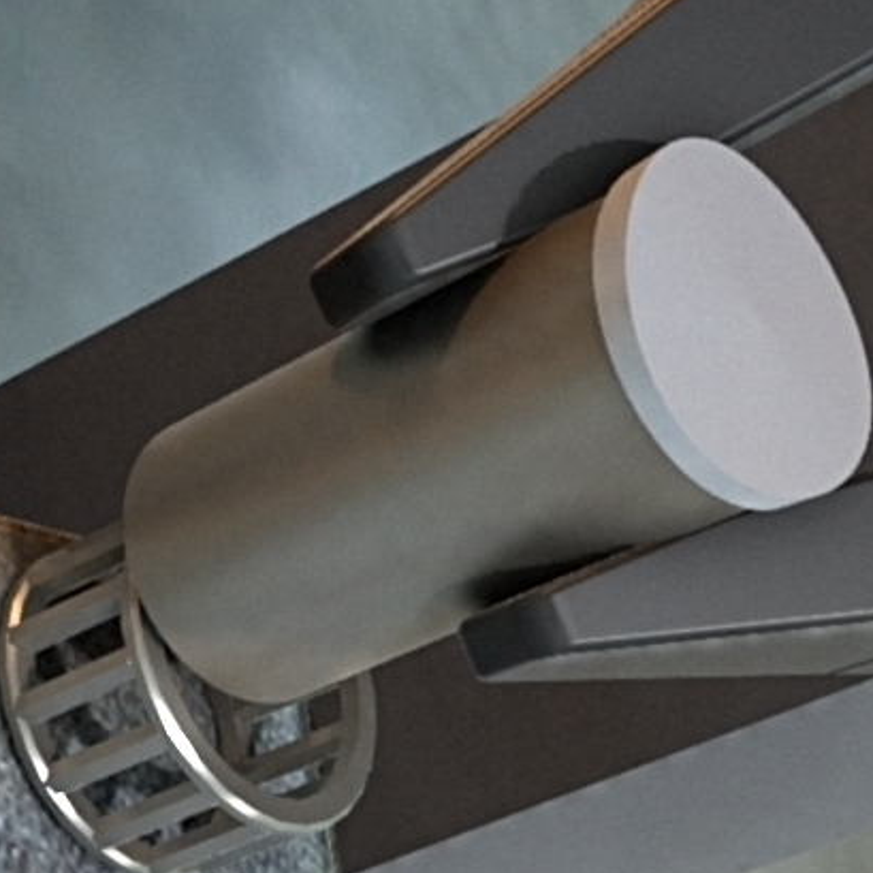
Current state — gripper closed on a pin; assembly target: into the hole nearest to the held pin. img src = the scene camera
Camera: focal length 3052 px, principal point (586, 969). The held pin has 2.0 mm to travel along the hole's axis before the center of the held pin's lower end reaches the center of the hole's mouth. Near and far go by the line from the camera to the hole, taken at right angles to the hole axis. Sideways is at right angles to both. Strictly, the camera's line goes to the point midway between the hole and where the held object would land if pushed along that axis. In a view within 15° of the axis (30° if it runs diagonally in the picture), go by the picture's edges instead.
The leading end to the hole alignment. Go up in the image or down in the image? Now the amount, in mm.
down, 6.5 mm
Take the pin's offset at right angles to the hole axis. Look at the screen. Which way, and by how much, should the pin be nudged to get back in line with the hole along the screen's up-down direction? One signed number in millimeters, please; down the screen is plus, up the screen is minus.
+6.5 mm
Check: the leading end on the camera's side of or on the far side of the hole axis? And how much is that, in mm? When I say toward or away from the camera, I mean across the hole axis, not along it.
camera's side, 1.1 mm
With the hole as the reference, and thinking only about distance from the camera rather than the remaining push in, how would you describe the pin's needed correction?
Further from the camera
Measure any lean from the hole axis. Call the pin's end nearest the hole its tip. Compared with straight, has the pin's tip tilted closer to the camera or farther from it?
Farther from the camera.
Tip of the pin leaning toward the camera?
No
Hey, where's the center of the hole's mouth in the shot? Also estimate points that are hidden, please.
(261, 657)
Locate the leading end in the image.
(234, 563)
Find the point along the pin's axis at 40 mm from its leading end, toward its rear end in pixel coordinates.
(679, 353)
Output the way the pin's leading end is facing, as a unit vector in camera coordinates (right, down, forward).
[-0.73, 0.22, 0.65]
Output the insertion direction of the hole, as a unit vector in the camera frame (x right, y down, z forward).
[-0.80, 0.27, 0.53]
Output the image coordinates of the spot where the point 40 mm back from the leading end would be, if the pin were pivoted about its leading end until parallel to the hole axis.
(727, 336)
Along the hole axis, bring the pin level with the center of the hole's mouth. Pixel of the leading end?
(212, 573)
